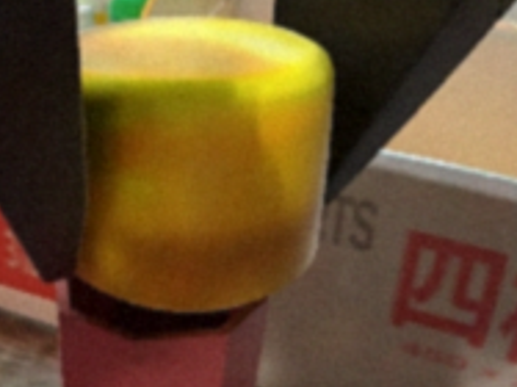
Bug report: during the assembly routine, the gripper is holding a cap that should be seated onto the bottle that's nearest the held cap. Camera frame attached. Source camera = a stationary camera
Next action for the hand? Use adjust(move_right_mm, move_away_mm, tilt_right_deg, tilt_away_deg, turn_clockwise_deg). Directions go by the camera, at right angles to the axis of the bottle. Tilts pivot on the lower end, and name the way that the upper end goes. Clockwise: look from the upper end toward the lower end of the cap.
adjust(-3.4, -3.2, 2, 9, 0)
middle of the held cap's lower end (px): [186, 240]
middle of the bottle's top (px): [158, 283]
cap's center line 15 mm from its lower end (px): [185, 134]
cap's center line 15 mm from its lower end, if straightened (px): [189, 128]
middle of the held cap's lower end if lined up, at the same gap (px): [159, 249]
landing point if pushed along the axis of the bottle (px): [184, 274]
